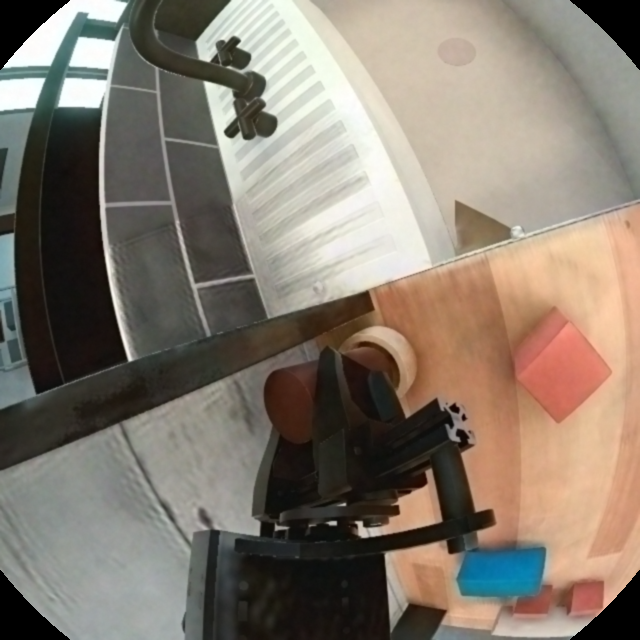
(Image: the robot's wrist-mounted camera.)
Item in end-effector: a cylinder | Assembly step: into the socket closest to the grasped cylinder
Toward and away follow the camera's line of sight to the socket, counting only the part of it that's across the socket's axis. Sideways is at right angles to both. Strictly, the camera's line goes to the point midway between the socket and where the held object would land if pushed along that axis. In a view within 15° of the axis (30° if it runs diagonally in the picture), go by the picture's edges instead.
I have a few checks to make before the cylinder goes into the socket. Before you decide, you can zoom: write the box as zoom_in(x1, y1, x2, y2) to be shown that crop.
zoom_in(210, 250, 410, 450)
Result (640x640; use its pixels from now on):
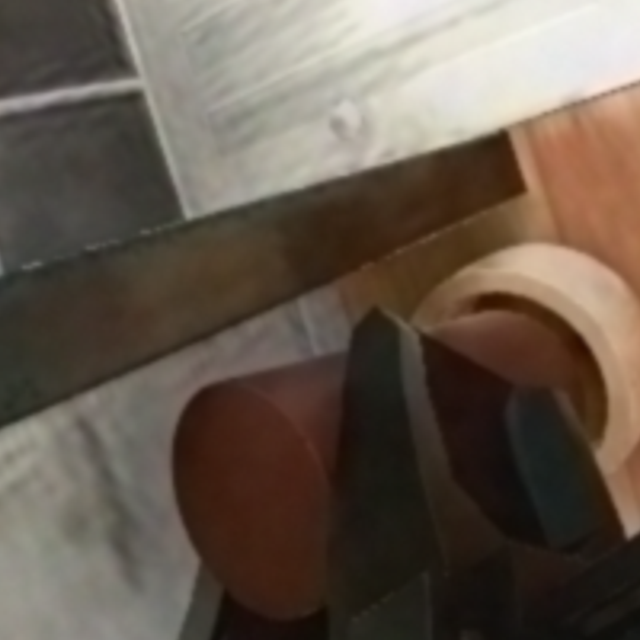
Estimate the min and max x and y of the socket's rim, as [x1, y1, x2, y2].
[419, 293, 607, 487]
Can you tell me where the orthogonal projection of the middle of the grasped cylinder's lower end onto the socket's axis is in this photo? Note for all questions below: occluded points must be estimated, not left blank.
[491, 409]
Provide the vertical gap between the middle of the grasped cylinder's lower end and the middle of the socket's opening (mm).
5.9
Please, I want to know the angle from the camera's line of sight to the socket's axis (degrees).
36
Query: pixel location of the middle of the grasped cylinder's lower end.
[506, 400]
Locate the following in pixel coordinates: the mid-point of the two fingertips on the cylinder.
[357, 426]
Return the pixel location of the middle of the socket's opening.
[508, 394]
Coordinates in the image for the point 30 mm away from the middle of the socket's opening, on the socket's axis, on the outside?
[404, 480]
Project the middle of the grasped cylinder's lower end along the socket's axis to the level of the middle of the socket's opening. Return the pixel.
[524, 385]
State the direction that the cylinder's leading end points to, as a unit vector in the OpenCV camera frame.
[0.67, -0.08, 0.73]
